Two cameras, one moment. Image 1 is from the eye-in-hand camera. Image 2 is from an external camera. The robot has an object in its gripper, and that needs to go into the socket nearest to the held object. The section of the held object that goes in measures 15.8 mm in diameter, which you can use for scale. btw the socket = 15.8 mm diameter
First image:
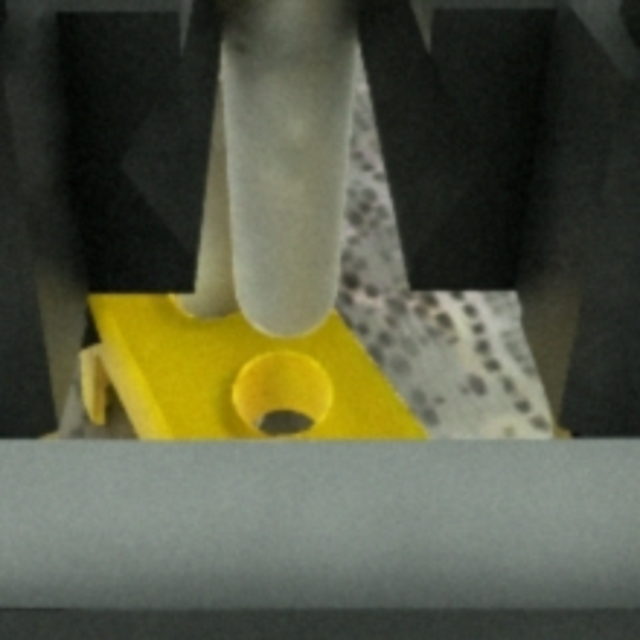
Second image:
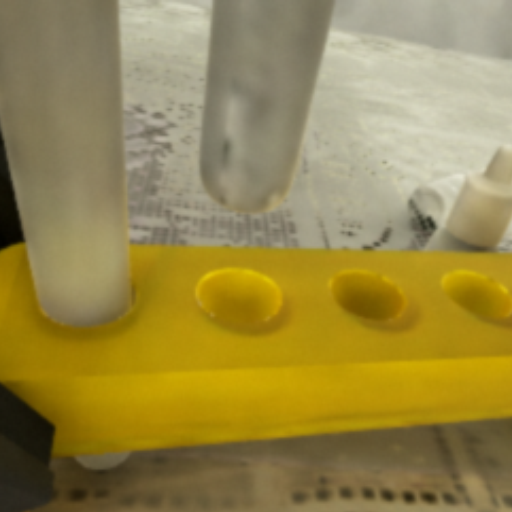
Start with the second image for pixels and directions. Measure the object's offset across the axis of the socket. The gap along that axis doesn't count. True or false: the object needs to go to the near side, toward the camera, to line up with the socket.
True
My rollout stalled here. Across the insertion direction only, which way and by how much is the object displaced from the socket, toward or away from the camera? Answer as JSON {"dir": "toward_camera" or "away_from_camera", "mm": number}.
{"dir": "away_from_camera", "mm": 1}
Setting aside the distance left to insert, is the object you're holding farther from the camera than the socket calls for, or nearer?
Farther
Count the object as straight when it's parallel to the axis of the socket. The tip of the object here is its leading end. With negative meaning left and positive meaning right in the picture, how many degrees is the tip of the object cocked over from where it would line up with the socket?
-2°
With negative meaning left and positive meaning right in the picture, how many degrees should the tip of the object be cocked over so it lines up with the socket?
2°
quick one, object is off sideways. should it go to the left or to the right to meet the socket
to the right
